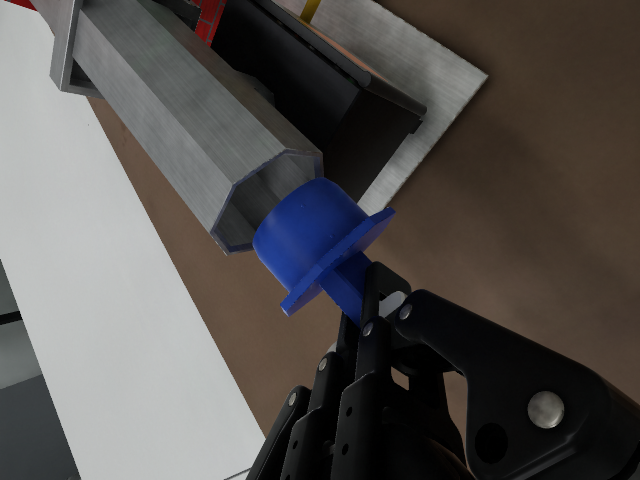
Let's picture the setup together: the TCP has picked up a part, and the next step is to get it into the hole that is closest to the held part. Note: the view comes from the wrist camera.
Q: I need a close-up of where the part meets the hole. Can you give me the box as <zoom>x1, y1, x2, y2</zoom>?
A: <zoom>120, 90, 380, 350</zoom>
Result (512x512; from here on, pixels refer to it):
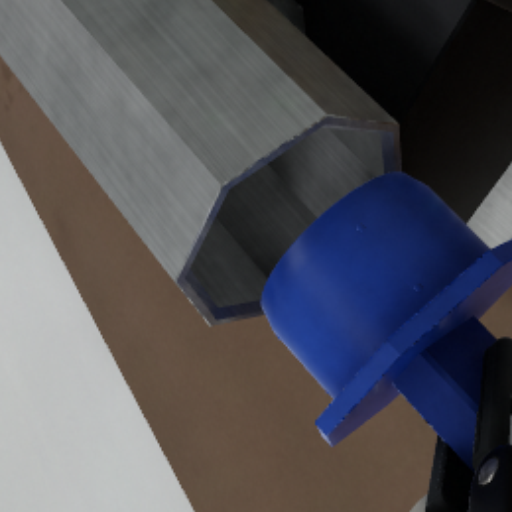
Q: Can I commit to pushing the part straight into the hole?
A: Not yet. Swing the part's rear end 9.2 degrees toward the camera, pivoting on its leading end. Move the part 3.5 mm left and 8.2 mm toward the camera. Then push it straight in.
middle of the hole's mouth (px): [302, 228]
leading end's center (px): [337, 244]
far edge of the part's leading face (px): [354, 264]
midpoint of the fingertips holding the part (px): [509, 387]
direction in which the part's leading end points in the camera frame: [-0.68, -0.71, 0.19]
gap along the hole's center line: 4.8 mm
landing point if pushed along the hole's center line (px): [325, 231]
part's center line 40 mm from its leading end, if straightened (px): [452, 369]
